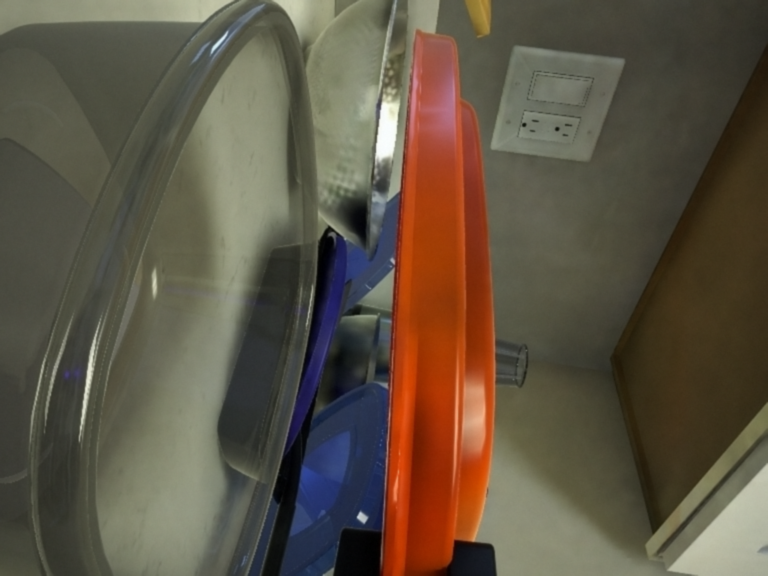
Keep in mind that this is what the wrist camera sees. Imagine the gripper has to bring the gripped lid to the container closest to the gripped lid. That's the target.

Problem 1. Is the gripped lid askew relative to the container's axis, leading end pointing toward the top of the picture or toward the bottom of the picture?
Down
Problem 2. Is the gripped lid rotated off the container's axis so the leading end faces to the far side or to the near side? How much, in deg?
Near side, 1 degree
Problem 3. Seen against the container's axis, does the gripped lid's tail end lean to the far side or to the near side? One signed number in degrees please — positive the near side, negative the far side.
-1
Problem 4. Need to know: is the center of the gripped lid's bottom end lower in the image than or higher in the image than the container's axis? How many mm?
Higher, 1.2 mm
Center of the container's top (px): [260, 336]
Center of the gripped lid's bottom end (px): [390, 351]
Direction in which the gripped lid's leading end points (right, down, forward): [-1.00, -0.06, 0.02]
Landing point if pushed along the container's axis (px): [261, 332]
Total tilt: 5 degrees
